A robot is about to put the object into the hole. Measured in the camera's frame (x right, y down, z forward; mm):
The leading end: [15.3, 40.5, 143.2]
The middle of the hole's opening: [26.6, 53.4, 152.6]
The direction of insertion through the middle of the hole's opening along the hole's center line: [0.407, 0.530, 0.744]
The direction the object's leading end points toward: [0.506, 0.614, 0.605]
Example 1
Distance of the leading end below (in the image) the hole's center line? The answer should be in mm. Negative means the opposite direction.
-5.0
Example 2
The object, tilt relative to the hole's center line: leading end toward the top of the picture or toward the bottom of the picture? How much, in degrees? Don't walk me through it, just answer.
8.6 deg down
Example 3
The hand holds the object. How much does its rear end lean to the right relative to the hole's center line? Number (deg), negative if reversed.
-6.7
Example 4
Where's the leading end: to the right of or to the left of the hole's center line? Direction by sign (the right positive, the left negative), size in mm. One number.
-4.2
